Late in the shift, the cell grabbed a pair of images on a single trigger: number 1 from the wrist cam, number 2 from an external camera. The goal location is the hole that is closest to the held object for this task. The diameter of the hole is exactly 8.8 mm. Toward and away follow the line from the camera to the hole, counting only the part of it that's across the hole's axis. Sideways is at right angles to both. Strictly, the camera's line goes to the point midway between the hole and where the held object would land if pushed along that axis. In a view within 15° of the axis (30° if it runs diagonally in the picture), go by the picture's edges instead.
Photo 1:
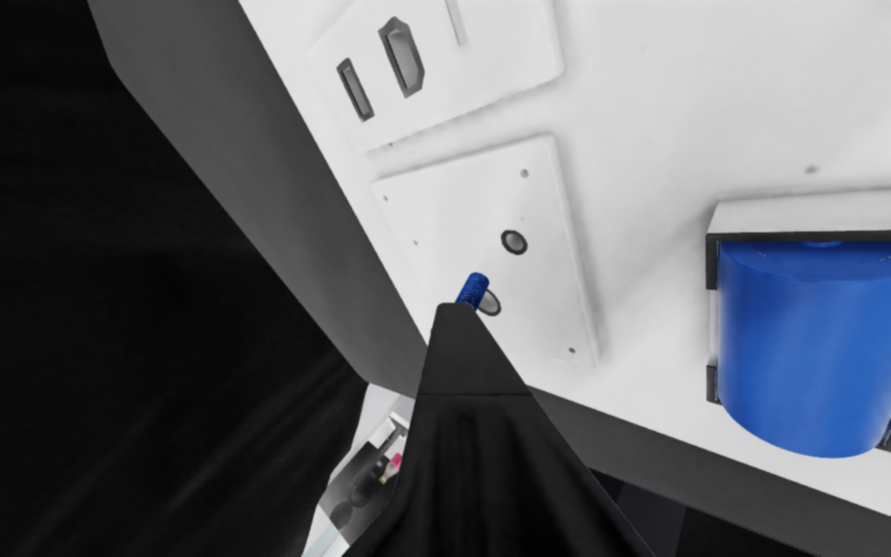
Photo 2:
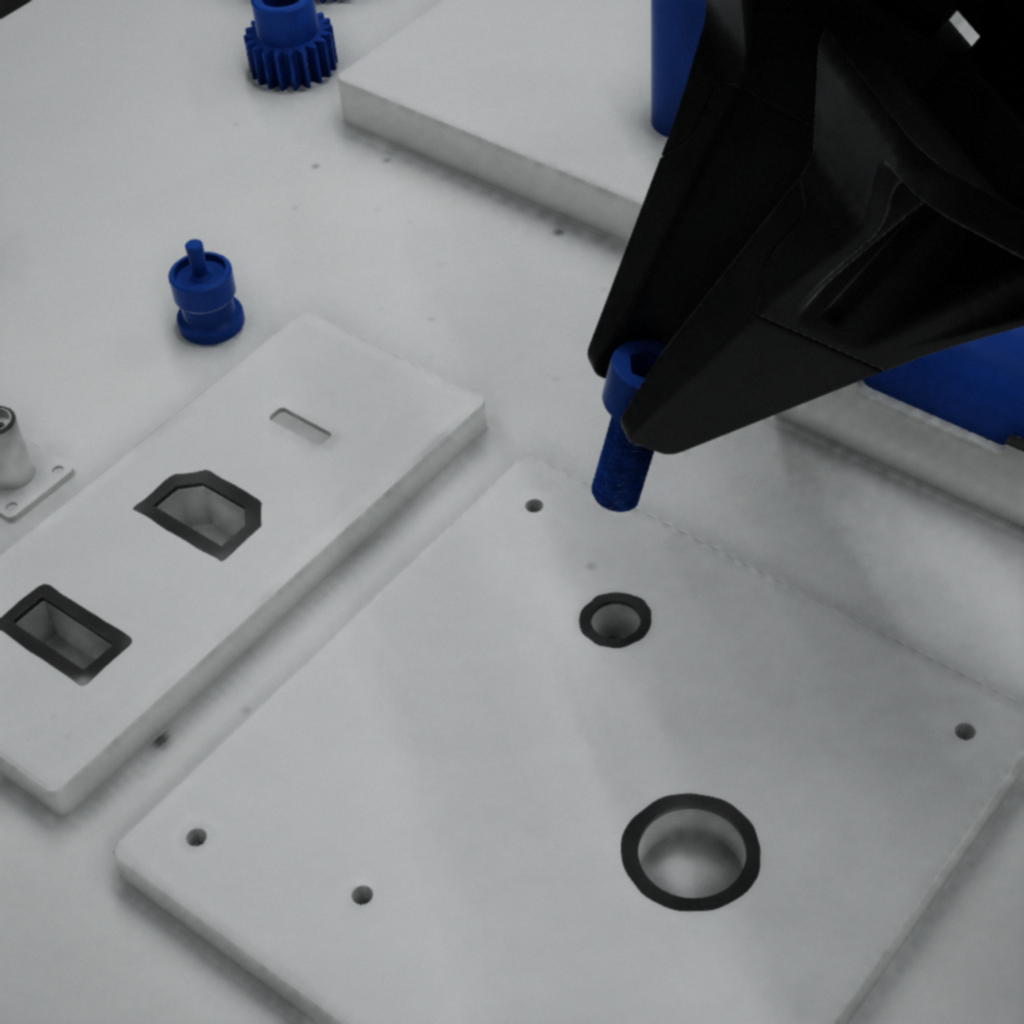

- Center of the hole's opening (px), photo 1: (513, 242)
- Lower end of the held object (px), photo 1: (479, 279)
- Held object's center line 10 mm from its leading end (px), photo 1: (469, 298)
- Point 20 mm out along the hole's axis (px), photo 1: (488, 268)
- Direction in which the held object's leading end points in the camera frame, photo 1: [0.44, -0.70, 0.57]
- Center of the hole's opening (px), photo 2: (615, 619)
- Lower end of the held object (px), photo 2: (614, 494)
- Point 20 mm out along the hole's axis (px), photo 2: (613, 544)
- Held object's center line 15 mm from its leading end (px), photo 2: (633, 428)
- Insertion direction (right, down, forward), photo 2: [0.06, 0.68, 0.73]
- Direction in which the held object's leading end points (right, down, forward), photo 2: [-0.16, 0.70, 0.69]
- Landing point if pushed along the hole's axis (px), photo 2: (618, 607)
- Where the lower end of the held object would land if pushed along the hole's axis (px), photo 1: (517, 240)

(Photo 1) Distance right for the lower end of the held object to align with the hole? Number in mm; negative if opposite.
-0.5

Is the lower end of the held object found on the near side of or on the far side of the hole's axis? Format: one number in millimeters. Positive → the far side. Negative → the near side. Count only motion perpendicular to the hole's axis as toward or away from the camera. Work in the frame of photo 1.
-2.7

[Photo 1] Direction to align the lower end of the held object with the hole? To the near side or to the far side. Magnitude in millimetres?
2.7 mm to the far side
